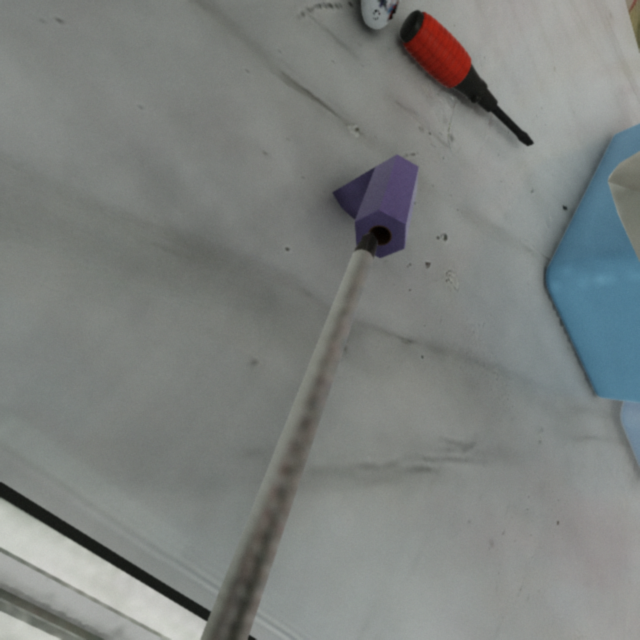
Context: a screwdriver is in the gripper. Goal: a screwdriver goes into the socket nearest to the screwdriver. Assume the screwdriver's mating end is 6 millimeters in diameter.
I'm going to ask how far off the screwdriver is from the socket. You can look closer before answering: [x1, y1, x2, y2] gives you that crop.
[330, 180, 450, 300]
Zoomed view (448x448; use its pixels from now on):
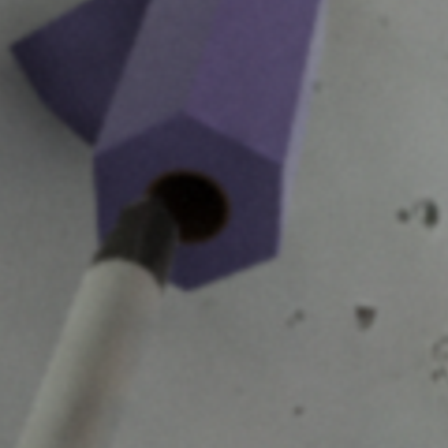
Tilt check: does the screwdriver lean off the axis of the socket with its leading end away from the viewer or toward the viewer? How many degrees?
0°
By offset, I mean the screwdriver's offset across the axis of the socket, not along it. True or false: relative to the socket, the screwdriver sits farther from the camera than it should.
False
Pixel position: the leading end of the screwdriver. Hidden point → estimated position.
(155, 199)
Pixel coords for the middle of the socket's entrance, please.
(185, 207)
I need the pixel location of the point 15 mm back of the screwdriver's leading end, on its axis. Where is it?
(112, 317)
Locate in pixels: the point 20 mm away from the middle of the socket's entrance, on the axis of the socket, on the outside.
(140, 366)
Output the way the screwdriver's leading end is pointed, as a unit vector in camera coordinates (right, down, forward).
[0.30, -0.72, 0.62]
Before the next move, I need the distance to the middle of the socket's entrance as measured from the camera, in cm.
11.5 cm
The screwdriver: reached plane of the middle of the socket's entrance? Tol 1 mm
no
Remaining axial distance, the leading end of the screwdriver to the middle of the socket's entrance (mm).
4.5 mm
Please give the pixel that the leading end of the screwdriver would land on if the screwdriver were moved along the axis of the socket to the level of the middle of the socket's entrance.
(165, 167)
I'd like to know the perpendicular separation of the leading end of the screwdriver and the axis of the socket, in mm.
4.2
